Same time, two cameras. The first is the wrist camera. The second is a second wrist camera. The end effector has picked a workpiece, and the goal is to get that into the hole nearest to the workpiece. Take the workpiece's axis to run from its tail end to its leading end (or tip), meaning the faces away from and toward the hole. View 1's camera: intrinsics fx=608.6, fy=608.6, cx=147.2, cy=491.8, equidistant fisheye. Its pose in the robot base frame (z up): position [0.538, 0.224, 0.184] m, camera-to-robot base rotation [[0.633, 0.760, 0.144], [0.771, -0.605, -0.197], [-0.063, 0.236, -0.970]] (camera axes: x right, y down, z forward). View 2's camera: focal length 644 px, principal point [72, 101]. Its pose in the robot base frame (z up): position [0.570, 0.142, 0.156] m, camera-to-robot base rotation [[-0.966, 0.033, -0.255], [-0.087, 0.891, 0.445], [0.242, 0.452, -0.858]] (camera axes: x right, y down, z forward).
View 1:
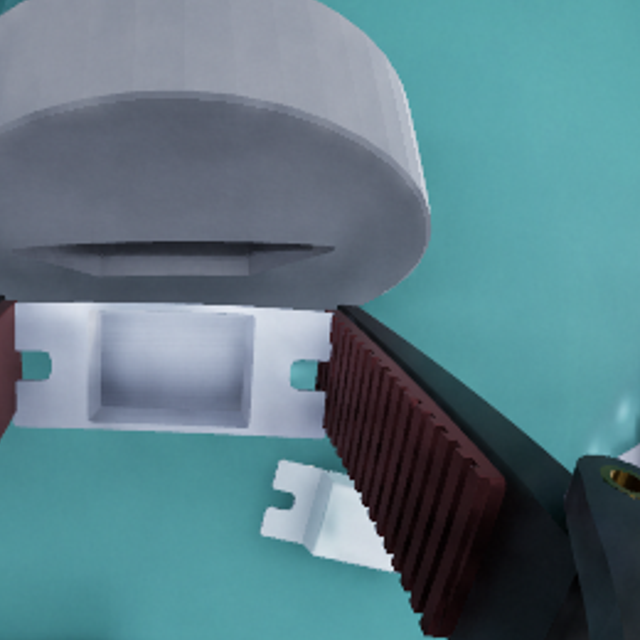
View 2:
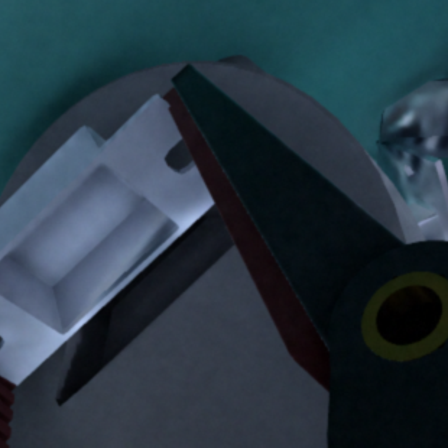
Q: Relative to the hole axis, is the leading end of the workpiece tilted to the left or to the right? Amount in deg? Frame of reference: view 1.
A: Right, 1.1°
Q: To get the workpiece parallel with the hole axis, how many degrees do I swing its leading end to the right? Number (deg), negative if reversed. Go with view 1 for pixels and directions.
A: -1.1
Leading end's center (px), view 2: [117, 264]
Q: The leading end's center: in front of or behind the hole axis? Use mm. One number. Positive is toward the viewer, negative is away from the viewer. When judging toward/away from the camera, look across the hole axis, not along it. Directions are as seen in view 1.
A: -1.8
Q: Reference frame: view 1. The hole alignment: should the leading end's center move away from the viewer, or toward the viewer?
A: Toward
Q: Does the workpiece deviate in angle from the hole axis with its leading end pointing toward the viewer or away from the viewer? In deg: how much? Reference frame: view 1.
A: Toward, 25.4°
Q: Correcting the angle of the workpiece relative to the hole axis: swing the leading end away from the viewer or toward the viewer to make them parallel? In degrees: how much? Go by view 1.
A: Away, 25.4°
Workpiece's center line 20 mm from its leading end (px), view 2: [46, 209]
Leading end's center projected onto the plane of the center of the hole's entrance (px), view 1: [172, 263]
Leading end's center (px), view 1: [172, 301]
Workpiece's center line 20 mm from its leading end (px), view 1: [170, 399]
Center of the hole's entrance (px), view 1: [172, 259]
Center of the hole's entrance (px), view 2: [144, 279]
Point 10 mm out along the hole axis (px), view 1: [172, 305]
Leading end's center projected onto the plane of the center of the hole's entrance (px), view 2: [139, 272]
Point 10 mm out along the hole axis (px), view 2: [118, 270]
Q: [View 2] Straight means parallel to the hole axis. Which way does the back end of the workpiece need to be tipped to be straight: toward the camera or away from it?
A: The back end needs to be tipped toward the camera.
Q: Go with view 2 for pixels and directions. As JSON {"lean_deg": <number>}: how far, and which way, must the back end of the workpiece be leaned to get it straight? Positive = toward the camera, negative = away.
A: {"lean_deg": 20.8}
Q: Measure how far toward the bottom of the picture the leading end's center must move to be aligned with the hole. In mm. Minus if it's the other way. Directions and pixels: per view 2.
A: +0.9
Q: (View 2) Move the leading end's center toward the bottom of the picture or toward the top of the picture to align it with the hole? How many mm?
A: Down, 0.9 mm
